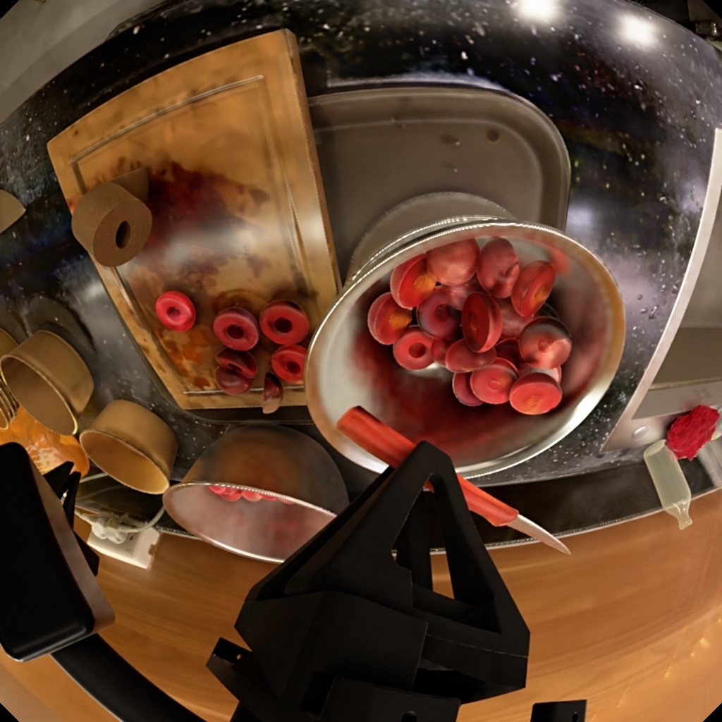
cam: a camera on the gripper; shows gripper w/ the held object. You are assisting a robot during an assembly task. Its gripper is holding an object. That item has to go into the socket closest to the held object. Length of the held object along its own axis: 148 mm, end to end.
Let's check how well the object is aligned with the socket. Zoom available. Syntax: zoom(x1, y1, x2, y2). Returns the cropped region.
zoom(50, 130, 460, 540)
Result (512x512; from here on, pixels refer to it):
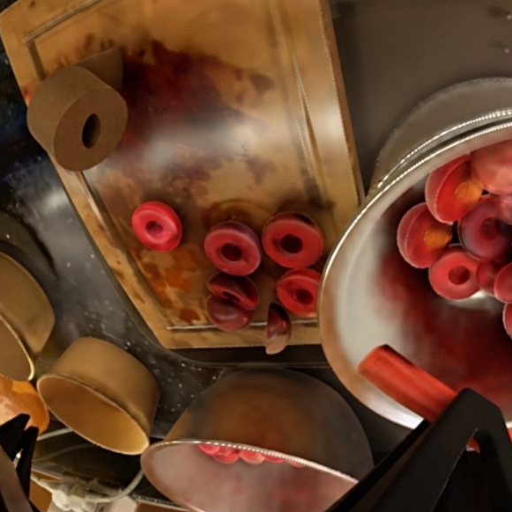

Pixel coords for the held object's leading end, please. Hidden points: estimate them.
[366, 356]

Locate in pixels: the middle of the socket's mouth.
[91, 131]

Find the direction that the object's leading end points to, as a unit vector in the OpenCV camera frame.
[-0.81, -0.58, -0.11]

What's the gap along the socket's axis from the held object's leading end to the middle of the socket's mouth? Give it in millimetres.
148.0 mm

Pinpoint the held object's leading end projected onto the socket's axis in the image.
[367, 355]

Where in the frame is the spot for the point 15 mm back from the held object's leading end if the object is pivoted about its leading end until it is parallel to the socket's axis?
[406, 386]

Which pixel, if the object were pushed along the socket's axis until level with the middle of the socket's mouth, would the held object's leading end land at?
[82, 125]

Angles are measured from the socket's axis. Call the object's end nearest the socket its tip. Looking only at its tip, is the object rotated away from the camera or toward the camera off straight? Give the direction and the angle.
Toward the camera, 9.6°

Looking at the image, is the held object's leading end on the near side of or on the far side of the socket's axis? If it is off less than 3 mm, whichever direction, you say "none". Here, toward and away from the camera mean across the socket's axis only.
near side
